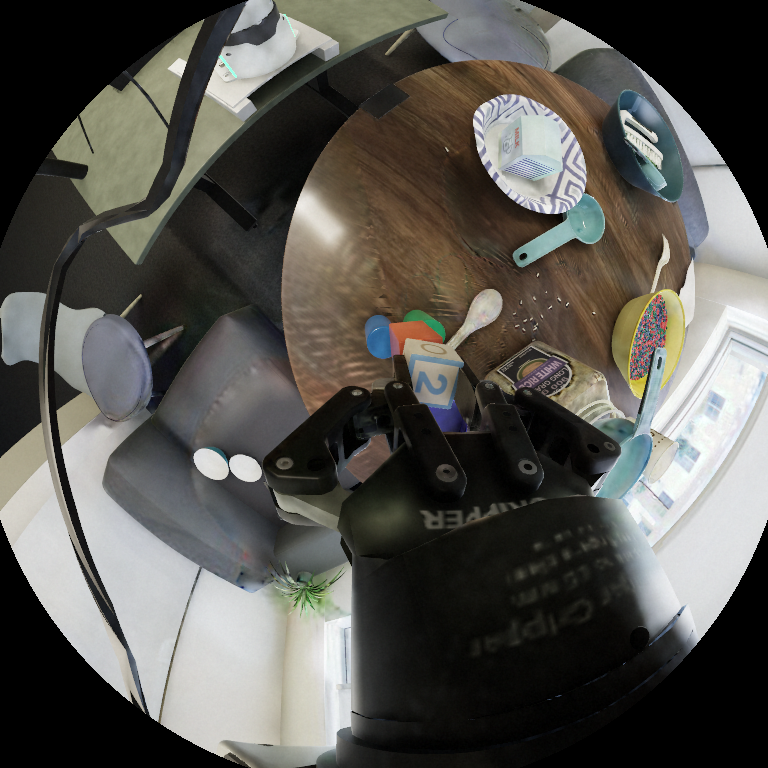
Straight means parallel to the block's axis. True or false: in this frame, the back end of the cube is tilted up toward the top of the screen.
False
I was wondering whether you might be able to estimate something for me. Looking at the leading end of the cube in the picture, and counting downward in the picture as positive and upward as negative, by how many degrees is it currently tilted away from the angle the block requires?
-2.1°
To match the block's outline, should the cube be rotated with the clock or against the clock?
against
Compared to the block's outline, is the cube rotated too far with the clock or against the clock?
with
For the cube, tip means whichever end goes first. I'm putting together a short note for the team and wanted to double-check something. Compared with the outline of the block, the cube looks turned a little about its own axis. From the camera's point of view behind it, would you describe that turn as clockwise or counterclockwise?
Clockwise
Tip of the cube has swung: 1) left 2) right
2
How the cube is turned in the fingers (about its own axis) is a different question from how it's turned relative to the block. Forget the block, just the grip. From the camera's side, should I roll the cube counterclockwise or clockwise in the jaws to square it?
counterclockwise
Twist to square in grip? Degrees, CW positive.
-8.2°
